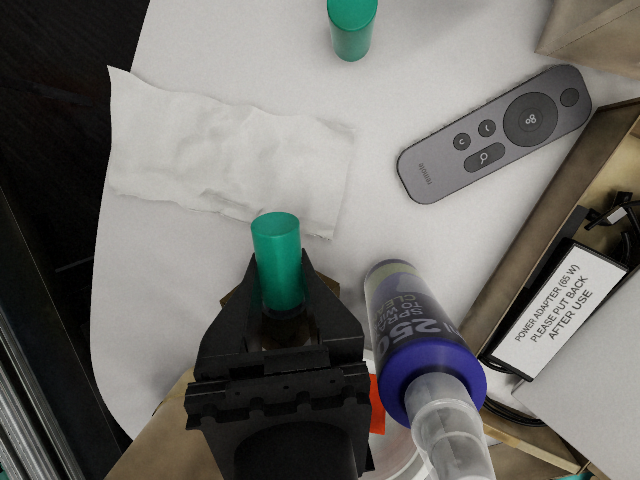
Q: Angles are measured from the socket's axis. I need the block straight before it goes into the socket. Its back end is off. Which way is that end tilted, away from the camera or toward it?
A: Away from the camera.
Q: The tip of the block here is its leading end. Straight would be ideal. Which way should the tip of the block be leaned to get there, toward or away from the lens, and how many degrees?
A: Away from the lens, 8°
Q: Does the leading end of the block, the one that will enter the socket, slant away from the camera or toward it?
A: toward
